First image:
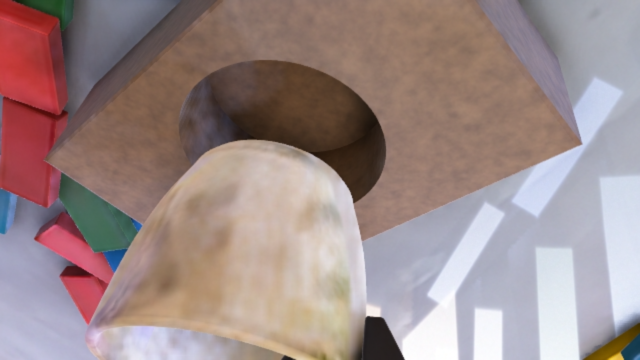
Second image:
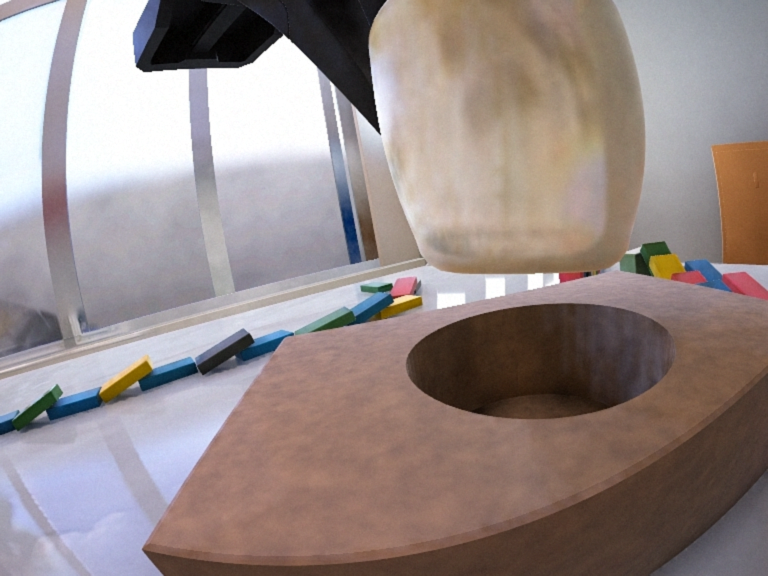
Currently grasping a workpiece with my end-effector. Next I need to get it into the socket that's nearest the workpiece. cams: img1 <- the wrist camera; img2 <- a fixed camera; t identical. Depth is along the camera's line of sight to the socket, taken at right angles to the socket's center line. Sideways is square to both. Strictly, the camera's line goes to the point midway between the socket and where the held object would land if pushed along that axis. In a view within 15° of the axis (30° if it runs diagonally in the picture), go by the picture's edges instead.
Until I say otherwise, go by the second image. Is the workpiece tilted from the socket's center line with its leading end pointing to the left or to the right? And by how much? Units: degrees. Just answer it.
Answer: left, 5 degrees

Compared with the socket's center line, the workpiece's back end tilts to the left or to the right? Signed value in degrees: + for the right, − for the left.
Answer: 5

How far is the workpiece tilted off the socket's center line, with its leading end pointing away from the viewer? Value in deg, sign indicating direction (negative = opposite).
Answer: -8

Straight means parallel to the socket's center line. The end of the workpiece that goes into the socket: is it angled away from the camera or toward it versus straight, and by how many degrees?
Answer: Toward the camera, 8°

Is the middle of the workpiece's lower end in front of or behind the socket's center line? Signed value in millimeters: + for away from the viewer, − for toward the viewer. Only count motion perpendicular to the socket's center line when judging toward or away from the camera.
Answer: -2

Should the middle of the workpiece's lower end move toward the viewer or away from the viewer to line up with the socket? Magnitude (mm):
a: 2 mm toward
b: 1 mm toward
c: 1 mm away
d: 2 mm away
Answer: d

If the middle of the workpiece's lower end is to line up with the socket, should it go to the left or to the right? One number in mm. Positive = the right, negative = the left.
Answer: 2

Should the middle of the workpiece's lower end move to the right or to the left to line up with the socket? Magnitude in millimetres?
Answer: right, 2 mm
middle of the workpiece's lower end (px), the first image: [275, 182]
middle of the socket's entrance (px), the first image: [281, 148]
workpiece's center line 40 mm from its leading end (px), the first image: [235, 331]
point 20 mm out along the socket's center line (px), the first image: [267, 201]
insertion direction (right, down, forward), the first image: [0.13, -0.71, 0.69]
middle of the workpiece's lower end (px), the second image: [524, 270]
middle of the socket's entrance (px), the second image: [540, 341]
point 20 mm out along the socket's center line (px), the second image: [532, 246]
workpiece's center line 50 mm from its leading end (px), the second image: [498, 47]
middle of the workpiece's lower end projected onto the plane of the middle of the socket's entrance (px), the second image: [530, 345]
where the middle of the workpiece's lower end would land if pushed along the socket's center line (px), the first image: [286, 141]
